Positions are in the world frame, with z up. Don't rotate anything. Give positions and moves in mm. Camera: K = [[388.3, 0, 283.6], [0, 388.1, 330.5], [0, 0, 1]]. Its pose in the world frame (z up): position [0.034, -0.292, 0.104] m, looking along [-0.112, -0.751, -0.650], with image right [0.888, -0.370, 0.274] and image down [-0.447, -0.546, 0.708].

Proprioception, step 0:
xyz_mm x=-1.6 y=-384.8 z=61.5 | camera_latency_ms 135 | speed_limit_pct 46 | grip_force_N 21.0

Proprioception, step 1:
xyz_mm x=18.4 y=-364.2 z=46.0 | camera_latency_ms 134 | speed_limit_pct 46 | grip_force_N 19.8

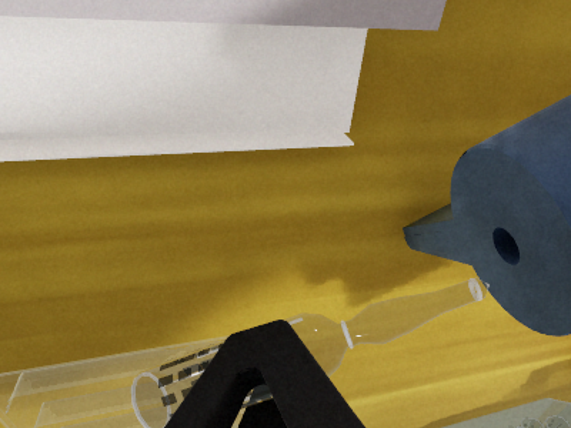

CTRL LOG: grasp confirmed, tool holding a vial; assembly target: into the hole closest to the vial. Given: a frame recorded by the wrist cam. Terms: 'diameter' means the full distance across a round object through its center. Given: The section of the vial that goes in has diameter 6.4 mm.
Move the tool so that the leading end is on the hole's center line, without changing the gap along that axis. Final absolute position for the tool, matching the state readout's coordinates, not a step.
x=18.4 y=-355.2 z=45.6
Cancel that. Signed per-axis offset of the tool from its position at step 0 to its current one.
x=20.0 y=20.6 z=-15.5
